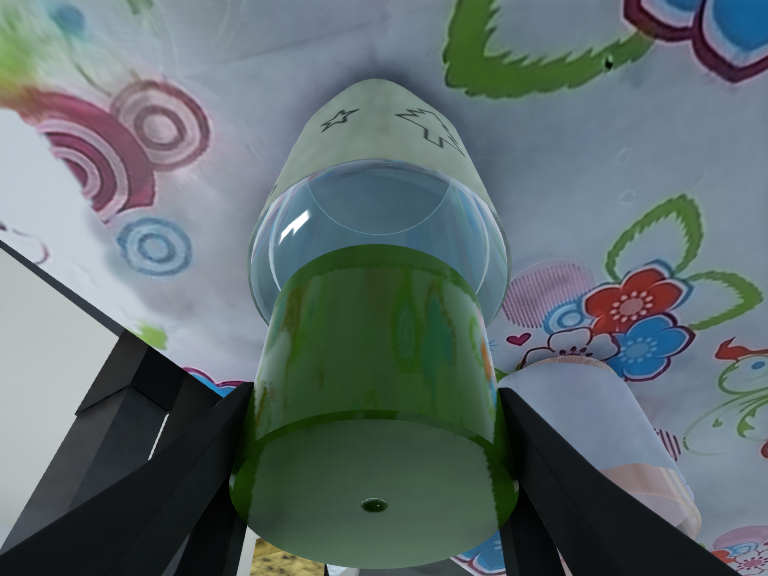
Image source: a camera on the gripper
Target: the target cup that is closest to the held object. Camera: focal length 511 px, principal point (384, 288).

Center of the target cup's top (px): (379, 290)
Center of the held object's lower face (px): (377, 331)
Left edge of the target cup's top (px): (253, 291)
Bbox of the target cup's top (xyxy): [252, 175, 504, 376]
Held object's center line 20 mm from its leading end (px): (376, 394)
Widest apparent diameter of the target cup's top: 252 px
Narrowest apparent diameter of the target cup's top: 200 px
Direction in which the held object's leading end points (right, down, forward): [0.00, -0.62, 0.79]
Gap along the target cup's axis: 8 mm
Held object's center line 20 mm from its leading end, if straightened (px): (377, 394)
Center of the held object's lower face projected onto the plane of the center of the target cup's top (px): (377, 312)

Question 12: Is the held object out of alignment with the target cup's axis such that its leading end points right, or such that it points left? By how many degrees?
1° right

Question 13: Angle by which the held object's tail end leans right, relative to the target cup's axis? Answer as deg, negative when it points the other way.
-1

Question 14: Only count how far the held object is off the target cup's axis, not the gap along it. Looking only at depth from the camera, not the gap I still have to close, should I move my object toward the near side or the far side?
Toward the near side.

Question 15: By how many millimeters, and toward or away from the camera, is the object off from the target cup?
7 mm away from the camera.
